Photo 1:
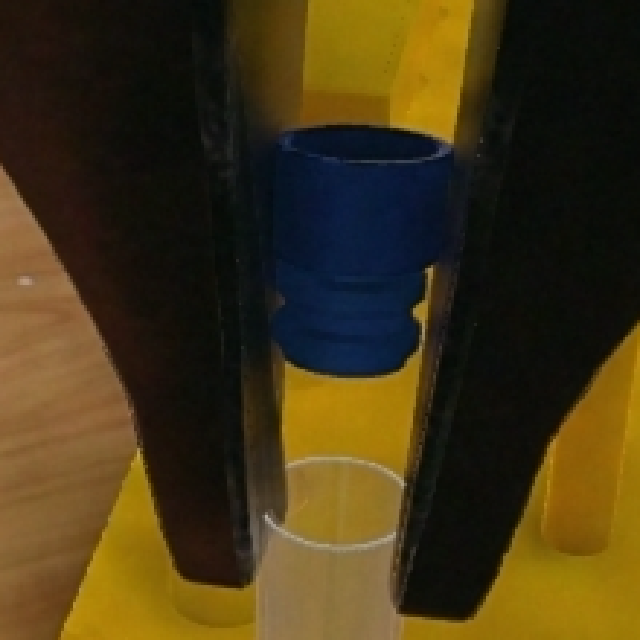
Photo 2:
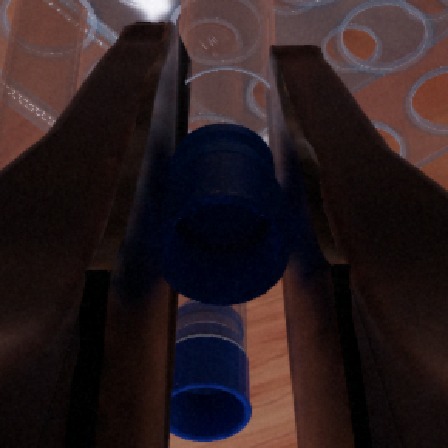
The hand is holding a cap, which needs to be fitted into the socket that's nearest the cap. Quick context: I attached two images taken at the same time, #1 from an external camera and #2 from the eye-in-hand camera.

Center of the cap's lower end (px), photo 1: (344, 357)
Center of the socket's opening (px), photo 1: (335, 502)
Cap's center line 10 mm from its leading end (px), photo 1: (355, 231)
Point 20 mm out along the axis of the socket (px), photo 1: (346, 284)
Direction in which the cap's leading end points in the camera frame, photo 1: [0.00, 0.93, 0.36]
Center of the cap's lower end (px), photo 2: (222, 160)
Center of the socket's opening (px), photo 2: (226, 106)
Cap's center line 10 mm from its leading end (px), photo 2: (222, 212)
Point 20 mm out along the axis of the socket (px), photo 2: (223, 239)
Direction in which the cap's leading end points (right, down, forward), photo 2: [-0.03, -0.43, 0.90]
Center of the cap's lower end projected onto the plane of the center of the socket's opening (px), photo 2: (224, 86)
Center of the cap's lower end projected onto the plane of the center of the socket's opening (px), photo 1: (338, 478)
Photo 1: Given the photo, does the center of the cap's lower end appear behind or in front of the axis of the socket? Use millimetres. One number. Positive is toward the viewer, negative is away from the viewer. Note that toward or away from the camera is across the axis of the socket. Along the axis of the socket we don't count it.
-3.1
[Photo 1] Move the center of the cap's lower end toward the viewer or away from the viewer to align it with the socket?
Toward
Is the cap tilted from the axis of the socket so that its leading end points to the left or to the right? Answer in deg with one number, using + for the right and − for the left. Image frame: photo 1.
-2
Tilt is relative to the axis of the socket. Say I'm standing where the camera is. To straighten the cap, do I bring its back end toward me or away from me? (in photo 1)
Toward
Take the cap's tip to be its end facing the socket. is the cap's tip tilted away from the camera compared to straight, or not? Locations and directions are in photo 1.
no
